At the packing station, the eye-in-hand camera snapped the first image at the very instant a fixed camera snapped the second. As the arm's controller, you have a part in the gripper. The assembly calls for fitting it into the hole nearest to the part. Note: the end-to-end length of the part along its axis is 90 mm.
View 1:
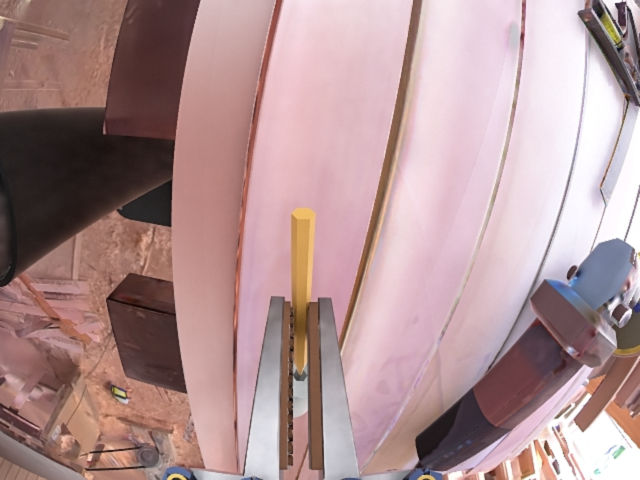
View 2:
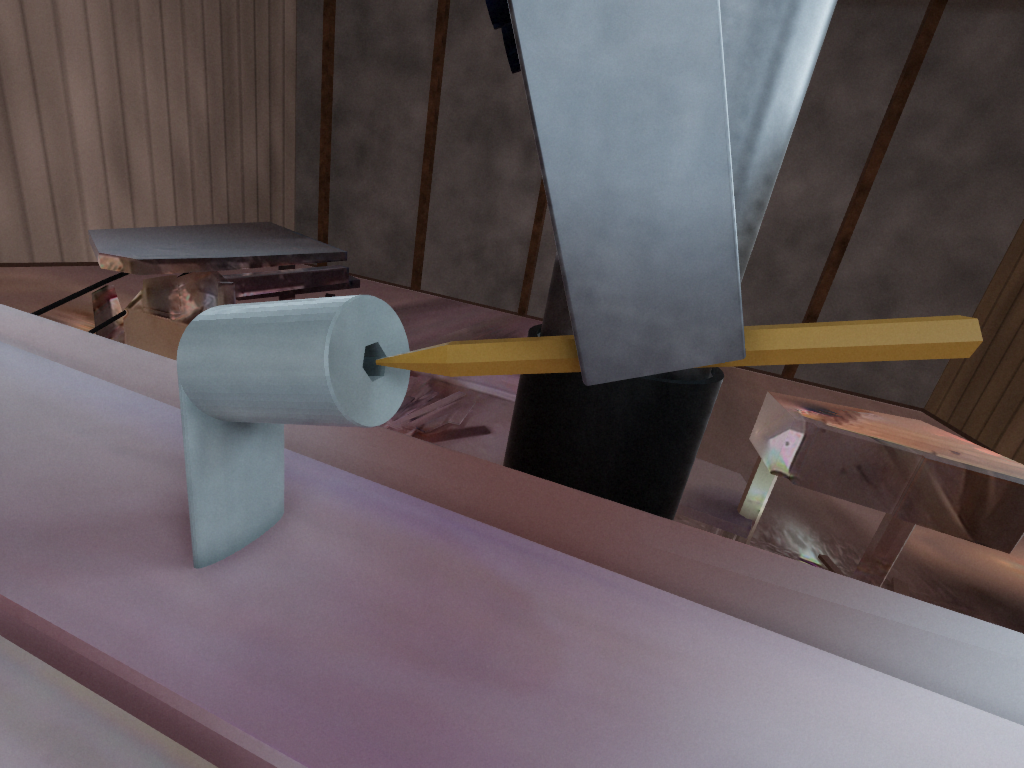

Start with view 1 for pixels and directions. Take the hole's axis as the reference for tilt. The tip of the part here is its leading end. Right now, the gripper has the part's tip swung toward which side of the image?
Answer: Right
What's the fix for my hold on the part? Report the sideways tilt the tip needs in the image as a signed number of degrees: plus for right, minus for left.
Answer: -8.8°
